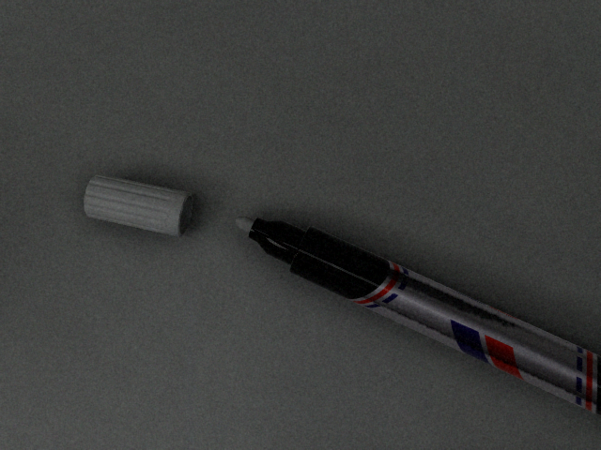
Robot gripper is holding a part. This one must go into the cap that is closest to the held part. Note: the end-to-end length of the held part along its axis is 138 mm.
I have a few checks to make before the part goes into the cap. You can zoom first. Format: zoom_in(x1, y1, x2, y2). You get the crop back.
zoom_in(100, 130, 310, 340)
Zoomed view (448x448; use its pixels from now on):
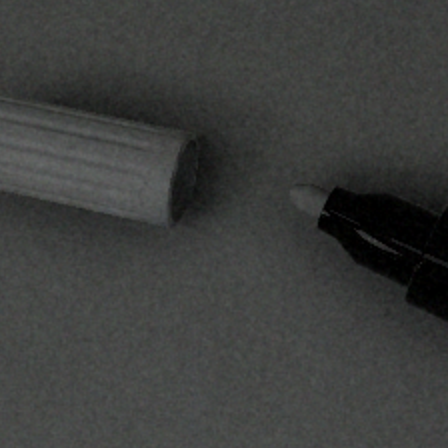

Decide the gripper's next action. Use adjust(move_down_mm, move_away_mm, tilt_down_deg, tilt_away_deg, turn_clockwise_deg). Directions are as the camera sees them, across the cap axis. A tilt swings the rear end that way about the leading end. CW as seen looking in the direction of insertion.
adjust(1.8, -1.6, -12, 5, 0)

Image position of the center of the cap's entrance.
(184, 180)

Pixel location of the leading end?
(288, 189)

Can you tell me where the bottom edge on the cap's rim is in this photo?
(175, 222)

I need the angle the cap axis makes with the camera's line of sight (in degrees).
77°

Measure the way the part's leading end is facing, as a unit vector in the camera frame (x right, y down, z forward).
[-0.91, -0.41, 0.08]

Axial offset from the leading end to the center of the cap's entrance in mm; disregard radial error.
14 mm

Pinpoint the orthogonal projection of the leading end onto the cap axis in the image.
(284, 202)

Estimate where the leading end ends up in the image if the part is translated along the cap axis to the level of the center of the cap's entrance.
(189, 168)
